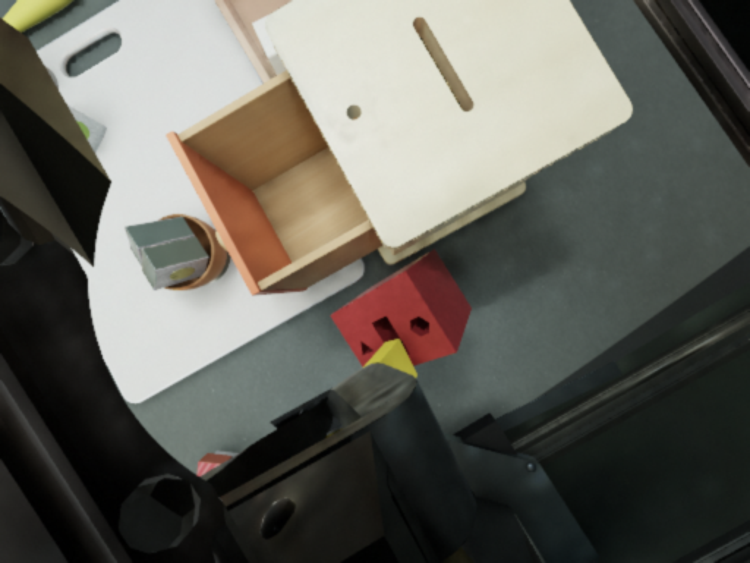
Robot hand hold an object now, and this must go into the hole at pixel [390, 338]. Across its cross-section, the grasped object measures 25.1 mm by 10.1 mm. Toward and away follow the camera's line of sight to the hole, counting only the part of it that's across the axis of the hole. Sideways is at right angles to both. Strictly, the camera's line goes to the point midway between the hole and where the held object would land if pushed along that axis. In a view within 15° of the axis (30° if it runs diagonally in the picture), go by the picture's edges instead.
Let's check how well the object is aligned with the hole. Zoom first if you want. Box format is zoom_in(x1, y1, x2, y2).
zoom_in(340, 270, 490, 420)
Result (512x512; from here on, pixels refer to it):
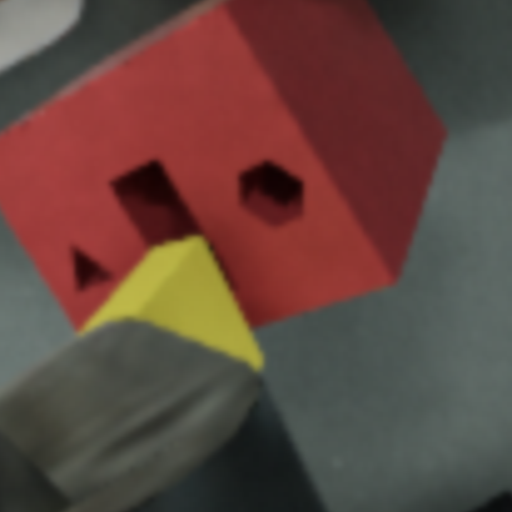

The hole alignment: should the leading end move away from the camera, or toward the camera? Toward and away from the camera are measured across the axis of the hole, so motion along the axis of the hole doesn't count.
toward

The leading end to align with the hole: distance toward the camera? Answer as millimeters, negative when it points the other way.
3.0

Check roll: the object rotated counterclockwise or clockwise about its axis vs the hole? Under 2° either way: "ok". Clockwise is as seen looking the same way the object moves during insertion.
clockwise

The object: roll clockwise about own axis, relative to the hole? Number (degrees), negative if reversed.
6.8
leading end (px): (211, 300)
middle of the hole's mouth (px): (172, 235)
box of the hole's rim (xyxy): [106, 157, 240, 310]
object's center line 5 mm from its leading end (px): (199, 317)
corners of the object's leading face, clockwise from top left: (158, 242), (202, 231), (265, 359), (219, 366)
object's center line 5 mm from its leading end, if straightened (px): (200, 317)
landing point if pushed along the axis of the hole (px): (218, 289)
